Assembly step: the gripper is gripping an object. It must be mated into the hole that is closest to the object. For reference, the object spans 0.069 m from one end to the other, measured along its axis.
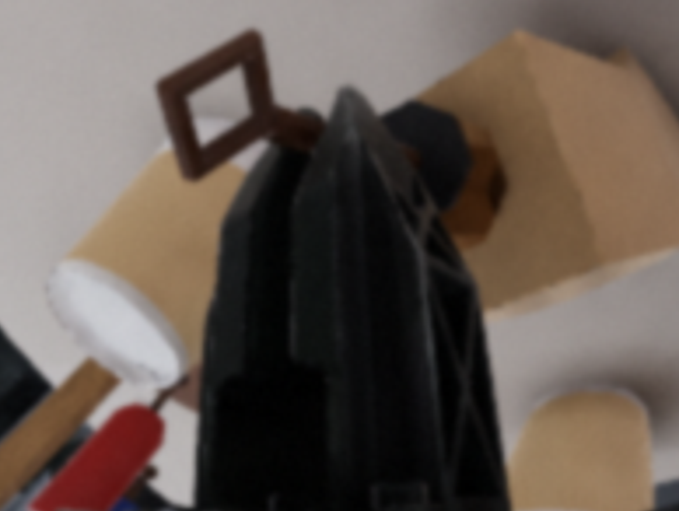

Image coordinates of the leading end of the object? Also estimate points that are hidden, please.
(415, 163)

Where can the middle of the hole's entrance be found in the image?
(442, 186)

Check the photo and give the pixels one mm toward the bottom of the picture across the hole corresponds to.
4.7

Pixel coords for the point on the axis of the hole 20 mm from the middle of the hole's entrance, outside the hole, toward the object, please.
(376, 181)

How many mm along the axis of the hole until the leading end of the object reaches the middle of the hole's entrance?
8 mm

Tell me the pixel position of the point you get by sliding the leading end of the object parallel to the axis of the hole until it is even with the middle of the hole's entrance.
(439, 165)

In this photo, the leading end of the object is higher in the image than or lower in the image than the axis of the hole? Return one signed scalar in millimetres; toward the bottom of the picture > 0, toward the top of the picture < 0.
-4

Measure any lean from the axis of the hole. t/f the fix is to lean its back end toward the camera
false

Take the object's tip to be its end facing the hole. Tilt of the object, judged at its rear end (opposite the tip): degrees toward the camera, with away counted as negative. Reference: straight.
13°

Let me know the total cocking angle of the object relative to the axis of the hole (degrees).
14°
